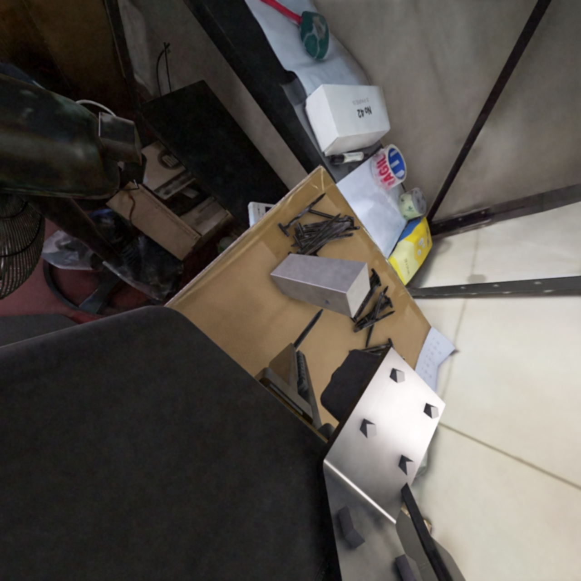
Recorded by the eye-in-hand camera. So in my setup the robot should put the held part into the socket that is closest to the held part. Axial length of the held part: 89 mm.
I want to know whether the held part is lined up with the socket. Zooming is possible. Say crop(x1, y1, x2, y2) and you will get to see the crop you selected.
crop(280, 280, 380, 380)
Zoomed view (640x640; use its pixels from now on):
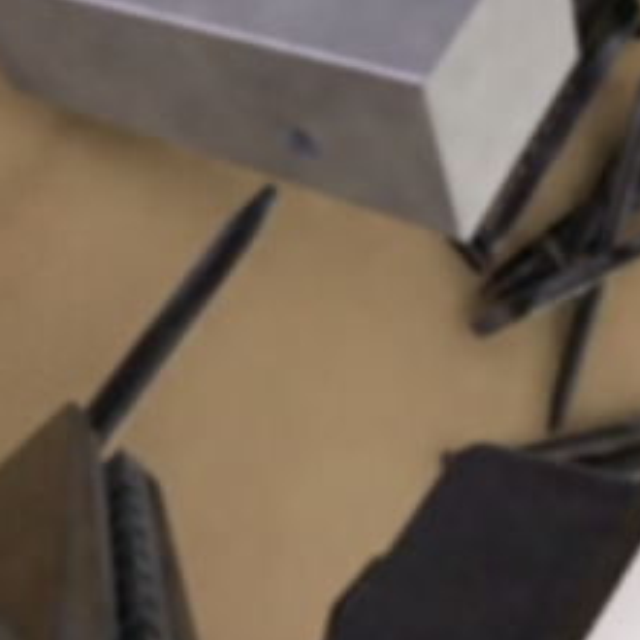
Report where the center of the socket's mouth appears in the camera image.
(298, 141)
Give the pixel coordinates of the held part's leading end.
(273, 186)
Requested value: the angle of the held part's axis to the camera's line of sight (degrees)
62°
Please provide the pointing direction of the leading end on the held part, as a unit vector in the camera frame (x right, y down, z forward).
[0.61, -0.67, 0.43]
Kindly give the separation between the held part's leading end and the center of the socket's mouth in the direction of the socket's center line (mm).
5.9 mm
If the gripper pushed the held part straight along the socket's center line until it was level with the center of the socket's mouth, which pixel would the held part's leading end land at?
(294, 156)
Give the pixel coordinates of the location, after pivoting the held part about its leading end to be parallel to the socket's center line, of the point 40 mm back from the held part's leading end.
(111, 416)
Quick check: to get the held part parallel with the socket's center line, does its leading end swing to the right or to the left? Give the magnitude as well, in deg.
Left, 1°
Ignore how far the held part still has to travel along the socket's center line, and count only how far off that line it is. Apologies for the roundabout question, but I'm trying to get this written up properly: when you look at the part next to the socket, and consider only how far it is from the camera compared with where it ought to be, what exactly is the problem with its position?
It's too far from the camera
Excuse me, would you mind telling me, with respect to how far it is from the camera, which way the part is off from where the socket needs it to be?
Too far from the camera
